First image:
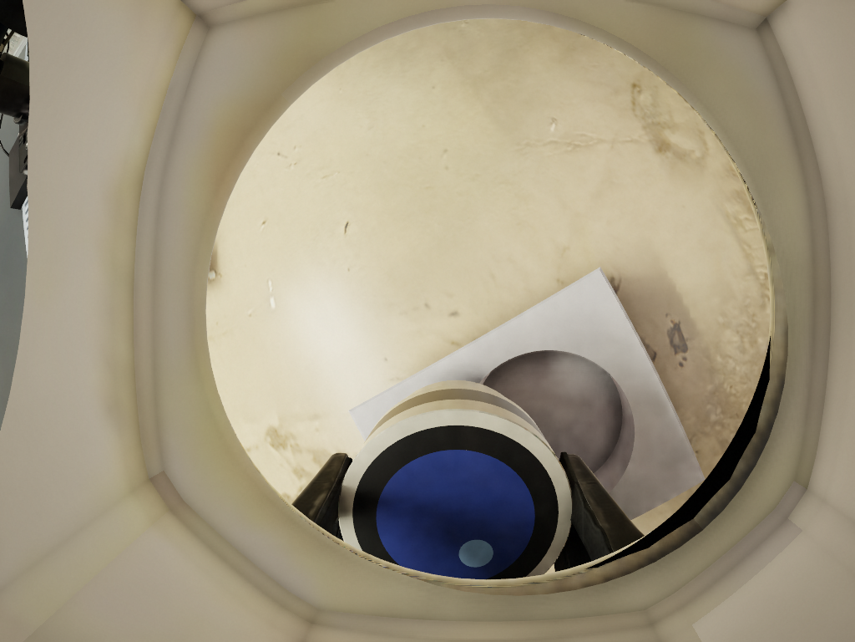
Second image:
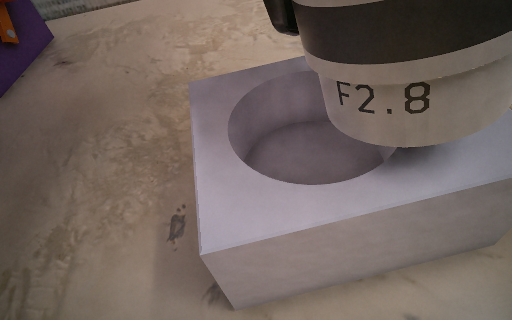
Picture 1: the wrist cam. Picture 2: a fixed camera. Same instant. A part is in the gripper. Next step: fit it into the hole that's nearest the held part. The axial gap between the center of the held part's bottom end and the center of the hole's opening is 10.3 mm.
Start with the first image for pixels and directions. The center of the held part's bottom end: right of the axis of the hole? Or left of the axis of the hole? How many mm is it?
26.4 mm left

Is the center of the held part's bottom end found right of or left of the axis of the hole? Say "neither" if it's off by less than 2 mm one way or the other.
Left

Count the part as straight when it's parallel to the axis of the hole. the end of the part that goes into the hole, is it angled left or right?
left

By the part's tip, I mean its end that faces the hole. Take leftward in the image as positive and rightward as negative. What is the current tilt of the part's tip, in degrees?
12.7°

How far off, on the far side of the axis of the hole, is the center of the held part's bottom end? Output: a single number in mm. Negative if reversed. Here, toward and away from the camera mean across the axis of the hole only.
12.8

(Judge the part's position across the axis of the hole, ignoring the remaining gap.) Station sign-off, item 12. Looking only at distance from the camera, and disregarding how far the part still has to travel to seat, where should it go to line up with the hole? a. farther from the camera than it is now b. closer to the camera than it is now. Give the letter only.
b
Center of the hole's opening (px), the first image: [547, 439]
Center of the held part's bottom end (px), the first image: [455, 453]
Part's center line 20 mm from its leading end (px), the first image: [455, 477]
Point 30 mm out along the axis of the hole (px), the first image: [544, 469]
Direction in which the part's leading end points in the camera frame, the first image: [0.06, -0.05, 1.00]
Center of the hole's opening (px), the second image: [310, 117]
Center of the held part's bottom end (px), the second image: [408, 93]
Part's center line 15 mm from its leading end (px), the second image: [408, 46]
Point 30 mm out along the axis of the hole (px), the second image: [310, 33]
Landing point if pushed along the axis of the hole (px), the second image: [400, 119]
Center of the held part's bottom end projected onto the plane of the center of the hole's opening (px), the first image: [462, 444]
